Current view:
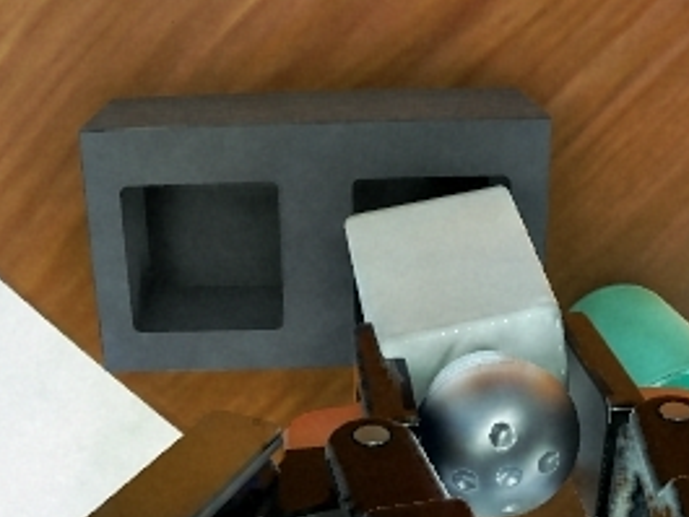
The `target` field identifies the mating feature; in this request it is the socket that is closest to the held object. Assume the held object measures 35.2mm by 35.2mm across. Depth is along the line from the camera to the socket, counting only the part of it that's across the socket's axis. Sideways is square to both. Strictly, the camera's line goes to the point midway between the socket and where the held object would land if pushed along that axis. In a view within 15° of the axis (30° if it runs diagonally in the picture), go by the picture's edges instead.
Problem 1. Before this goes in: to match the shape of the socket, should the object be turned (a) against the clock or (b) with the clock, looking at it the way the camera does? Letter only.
b
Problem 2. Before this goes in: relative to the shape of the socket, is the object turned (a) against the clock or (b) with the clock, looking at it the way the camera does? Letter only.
a
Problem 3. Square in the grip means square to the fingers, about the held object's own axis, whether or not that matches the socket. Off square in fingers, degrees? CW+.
-10°
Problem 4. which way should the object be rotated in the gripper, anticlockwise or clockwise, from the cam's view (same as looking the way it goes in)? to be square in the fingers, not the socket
clockwise
